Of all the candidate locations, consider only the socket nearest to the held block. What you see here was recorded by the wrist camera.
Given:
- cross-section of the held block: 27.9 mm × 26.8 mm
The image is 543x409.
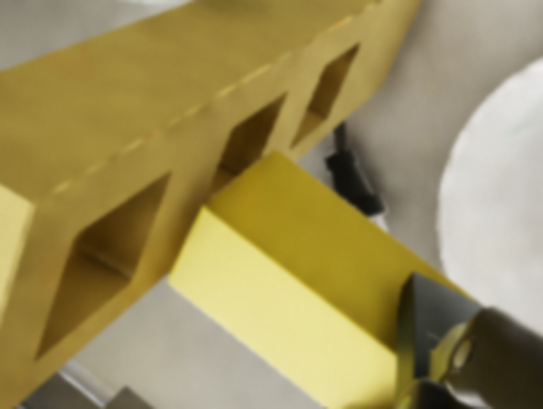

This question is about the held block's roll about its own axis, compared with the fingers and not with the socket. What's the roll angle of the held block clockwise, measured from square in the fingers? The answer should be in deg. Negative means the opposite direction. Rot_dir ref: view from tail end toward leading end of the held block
-14

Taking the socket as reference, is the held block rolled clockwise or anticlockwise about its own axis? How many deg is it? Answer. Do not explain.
Anticlockwise, 9 degrees

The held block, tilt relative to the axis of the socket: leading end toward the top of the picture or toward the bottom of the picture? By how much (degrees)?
Up, 7 degrees

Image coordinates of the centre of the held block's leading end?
(220, 212)

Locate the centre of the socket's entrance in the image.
(242, 158)

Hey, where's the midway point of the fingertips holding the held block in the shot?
(411, 356)

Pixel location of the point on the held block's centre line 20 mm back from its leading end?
(291, 267)

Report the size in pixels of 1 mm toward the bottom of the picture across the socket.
4.4

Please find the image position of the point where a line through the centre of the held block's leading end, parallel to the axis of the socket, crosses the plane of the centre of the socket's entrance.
(207, 205)

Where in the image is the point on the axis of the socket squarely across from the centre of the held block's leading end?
(254, 165)
